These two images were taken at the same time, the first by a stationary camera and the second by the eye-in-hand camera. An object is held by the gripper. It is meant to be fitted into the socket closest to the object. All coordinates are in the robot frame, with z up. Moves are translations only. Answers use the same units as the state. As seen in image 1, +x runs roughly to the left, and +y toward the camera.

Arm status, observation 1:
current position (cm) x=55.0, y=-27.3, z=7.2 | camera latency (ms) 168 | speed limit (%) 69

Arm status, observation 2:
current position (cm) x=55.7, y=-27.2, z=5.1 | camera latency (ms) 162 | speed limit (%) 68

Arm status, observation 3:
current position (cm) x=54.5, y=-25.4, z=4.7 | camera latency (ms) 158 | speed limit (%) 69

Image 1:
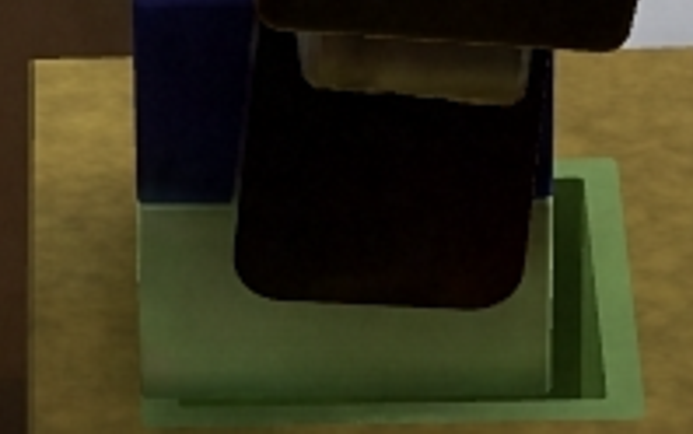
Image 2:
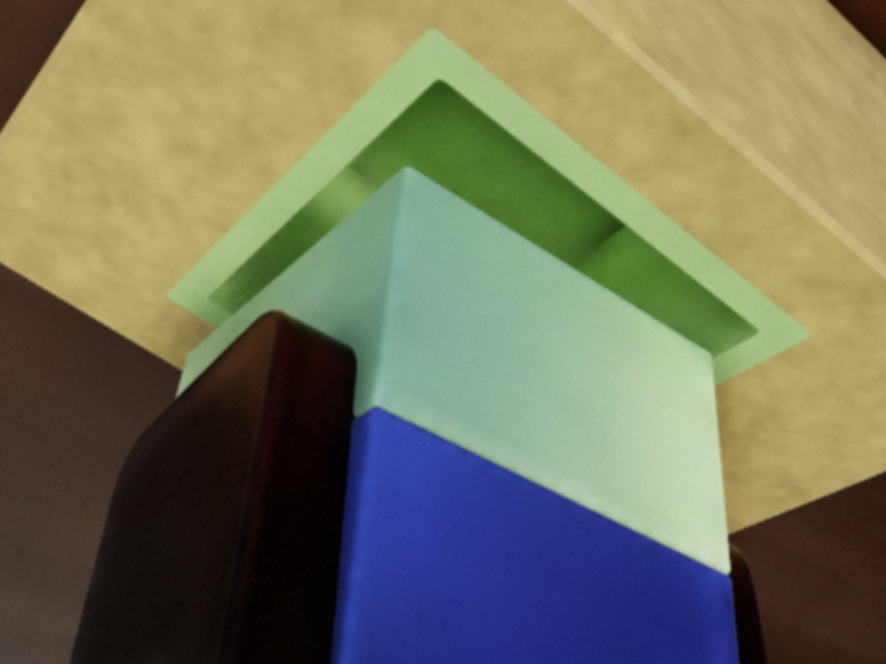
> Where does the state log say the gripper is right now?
x=54.5, y=-25.4, z=4.7
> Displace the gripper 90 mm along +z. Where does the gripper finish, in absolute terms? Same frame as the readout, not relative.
x=54.5, y=-25.4, z=13.7
